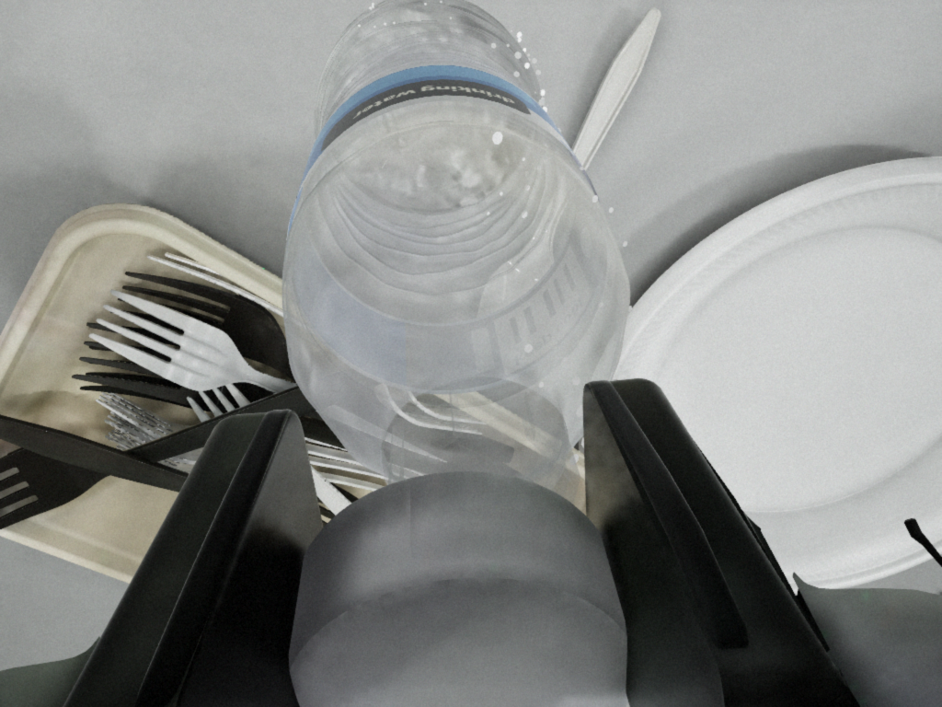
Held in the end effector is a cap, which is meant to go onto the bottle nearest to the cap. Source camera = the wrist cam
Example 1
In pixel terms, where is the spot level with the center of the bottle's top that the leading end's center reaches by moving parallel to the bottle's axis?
(444, 459)
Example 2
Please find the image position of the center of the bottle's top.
(481, 503)
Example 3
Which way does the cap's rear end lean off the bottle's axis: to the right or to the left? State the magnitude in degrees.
0.5 deg left
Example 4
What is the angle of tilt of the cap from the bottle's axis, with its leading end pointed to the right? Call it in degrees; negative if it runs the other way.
0.5
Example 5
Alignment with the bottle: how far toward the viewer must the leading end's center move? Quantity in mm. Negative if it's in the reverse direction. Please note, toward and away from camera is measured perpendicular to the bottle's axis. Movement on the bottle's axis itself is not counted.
-7.6
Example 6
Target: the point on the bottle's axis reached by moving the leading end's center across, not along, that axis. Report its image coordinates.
(498, 627)
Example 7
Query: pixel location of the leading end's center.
(455, 582)
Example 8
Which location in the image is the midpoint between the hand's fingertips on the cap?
(448, 483)
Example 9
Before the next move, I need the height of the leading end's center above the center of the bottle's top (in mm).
17.8
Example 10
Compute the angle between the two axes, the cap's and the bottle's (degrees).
0.7
